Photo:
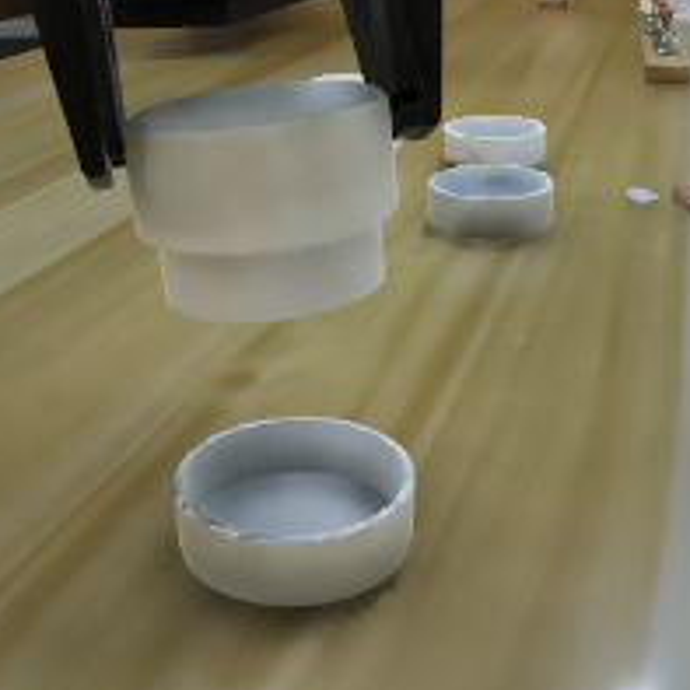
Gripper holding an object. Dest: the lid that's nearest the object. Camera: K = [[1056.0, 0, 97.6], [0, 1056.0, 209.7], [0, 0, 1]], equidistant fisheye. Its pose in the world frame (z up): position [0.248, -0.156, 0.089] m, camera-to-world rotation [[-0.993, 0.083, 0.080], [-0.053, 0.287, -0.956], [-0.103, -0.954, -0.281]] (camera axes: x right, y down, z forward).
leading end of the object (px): (274, 283)
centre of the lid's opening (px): (294, 472)
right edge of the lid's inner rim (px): (405, 467)
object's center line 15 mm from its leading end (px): (261, 171)
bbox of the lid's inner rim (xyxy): [183, 420, 405, 535]
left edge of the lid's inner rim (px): (183, 476)
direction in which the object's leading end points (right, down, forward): [0.15, 0.96, 0.22]
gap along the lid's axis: 28 mm
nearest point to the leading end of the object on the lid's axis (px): (288, 288)
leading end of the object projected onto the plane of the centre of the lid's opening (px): (282, 465)
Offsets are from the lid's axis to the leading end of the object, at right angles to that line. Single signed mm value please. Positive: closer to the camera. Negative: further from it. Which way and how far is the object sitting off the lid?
-2
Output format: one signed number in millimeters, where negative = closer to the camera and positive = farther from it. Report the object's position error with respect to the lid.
2
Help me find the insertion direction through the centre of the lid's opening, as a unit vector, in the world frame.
[0.00, 0.00, -1.00]
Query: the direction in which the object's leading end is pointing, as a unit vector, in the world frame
[-0.05, 0.06, -1.00]
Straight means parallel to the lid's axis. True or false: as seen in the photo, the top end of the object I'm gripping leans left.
True
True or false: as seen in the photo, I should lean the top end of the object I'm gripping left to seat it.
False
